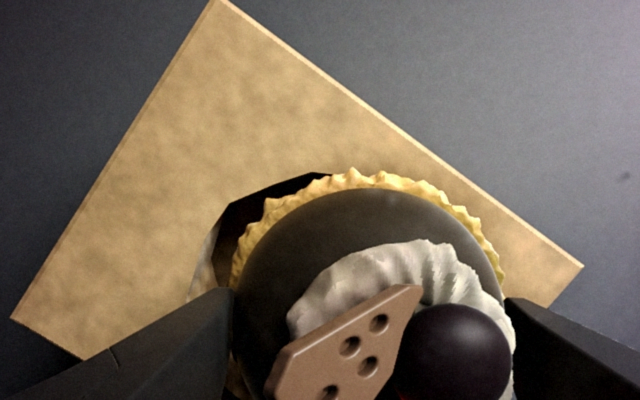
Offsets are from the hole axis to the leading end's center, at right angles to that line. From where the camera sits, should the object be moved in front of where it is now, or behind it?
behind
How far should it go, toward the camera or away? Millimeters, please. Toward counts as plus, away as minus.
-2 mm
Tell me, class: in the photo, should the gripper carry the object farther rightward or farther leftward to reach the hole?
It should carry it farther leftward.
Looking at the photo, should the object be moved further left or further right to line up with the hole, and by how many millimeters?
Further left, 9 mm
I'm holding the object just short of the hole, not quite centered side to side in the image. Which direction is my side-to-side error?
Rightward.
